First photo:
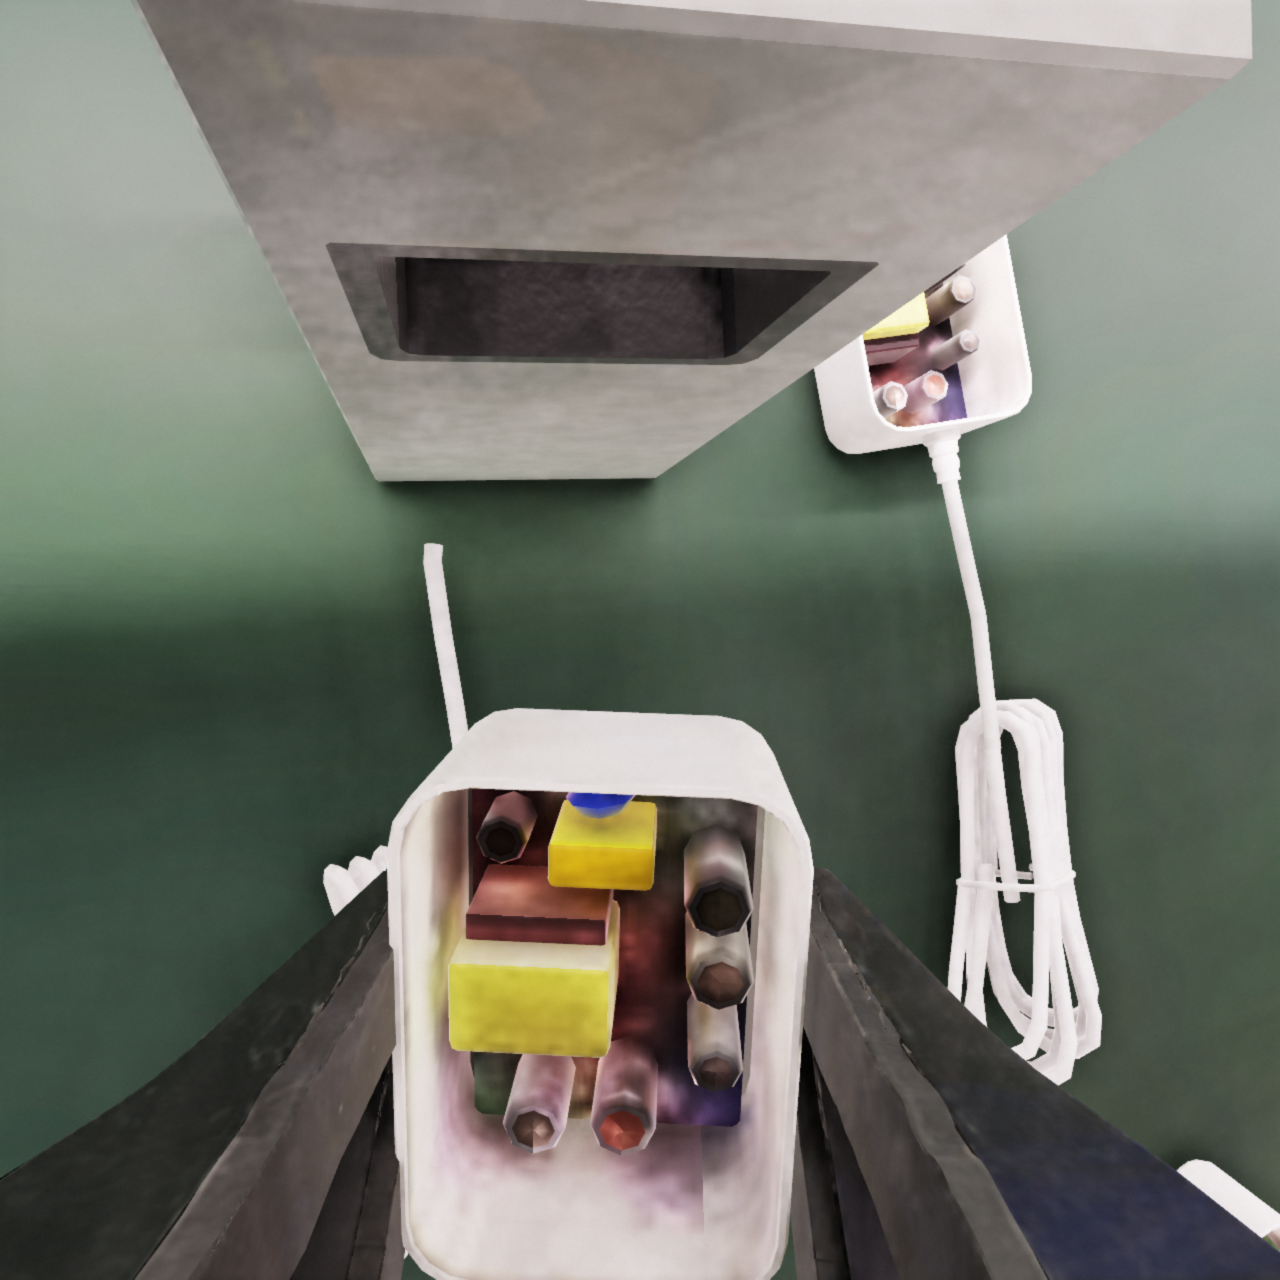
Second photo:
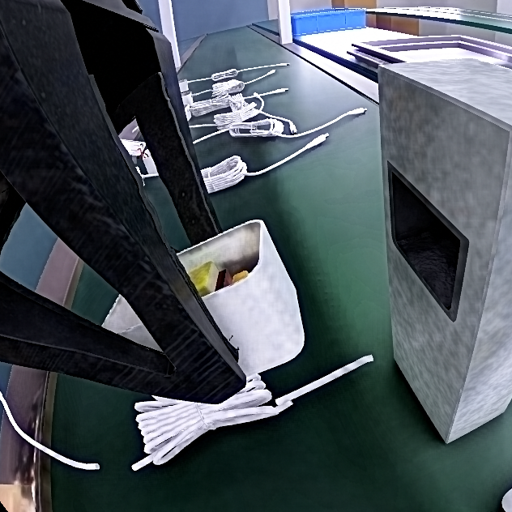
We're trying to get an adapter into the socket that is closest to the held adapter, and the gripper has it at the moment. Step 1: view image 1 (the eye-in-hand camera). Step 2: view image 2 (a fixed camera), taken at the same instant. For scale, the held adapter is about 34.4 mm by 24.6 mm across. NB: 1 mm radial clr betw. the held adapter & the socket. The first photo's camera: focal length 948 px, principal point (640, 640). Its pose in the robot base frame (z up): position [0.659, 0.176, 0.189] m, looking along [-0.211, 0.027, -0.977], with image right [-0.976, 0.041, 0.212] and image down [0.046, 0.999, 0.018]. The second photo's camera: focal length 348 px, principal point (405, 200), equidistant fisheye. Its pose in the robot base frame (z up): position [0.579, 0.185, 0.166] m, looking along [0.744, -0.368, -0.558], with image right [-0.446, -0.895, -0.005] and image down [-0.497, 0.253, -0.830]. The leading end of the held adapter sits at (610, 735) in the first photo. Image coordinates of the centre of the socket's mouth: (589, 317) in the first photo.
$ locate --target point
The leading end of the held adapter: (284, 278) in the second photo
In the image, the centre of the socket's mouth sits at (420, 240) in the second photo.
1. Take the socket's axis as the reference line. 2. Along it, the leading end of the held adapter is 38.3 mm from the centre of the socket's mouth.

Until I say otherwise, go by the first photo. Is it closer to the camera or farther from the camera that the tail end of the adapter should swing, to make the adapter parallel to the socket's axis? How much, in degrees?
closer, 10°
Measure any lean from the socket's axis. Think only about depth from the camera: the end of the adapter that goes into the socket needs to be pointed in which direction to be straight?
Away from the camera
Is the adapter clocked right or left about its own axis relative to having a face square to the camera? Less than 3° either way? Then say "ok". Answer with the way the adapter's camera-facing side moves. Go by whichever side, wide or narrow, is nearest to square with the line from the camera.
left
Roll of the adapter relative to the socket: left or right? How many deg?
left, 14°
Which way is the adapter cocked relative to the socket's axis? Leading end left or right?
right
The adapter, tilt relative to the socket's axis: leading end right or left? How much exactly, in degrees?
right, 4°
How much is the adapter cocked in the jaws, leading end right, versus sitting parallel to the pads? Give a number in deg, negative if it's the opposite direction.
0
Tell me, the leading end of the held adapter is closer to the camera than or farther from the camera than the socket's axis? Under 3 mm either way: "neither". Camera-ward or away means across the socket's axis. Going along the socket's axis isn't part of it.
neither
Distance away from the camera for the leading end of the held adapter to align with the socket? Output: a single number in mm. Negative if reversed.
+1.9
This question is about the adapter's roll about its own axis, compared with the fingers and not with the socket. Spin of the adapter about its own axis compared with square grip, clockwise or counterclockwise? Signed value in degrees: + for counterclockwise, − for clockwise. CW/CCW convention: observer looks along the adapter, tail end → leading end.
+3
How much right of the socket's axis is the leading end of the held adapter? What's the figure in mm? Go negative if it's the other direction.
+0.4
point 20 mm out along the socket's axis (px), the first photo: (598, 535)
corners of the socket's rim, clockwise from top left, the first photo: (374, 256), (833, 271), (736, 359), (394, 354)
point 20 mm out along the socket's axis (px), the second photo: (353, 262)
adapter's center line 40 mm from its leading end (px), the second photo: (159, 330)
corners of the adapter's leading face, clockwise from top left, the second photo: (263, 217), (298, 285), (312, 347), (263, 265)
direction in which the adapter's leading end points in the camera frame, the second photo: [0.89, -0.39, 0.24]
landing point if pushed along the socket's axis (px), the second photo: (420, 235)
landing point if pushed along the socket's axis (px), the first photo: (593, 310)
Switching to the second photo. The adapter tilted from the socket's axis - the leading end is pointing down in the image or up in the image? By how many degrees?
up, 6°
